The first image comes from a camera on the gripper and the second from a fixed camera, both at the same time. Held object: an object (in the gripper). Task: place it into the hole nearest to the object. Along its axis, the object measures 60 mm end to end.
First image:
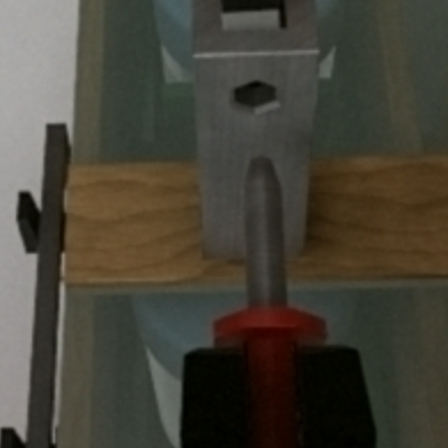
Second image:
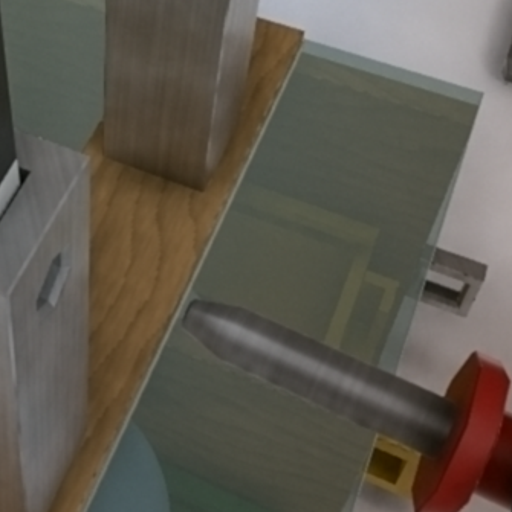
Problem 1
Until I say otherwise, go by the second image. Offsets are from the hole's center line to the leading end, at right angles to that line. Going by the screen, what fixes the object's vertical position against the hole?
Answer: Bring it lower
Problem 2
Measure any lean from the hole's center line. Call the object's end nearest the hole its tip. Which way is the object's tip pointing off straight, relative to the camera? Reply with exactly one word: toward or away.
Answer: toward
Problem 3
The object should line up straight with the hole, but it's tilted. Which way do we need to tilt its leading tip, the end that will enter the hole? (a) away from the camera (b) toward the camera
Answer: a
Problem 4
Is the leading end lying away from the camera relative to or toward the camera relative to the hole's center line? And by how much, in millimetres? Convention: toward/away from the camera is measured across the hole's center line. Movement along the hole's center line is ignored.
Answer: 4 mm toward
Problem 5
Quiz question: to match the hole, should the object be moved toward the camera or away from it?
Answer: Away from it
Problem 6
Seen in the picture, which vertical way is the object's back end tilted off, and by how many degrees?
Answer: Down, 3°
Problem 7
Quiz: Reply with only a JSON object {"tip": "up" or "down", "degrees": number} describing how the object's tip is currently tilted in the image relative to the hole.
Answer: {"tip": "up", "degrees": 3}
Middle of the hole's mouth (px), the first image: [255, 97]
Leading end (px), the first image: [260, 160]
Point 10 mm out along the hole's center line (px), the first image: [258, 148]
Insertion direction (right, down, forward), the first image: [0.00, -0.81, 0.59]
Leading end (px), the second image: [185, 312]
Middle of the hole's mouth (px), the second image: [52, 283]
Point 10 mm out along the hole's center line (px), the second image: [135, 317]
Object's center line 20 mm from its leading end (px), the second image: [373, 398]
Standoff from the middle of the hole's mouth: 15 mm
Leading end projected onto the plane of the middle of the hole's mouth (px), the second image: [52, 258]
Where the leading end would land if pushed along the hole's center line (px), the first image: [256, 79]
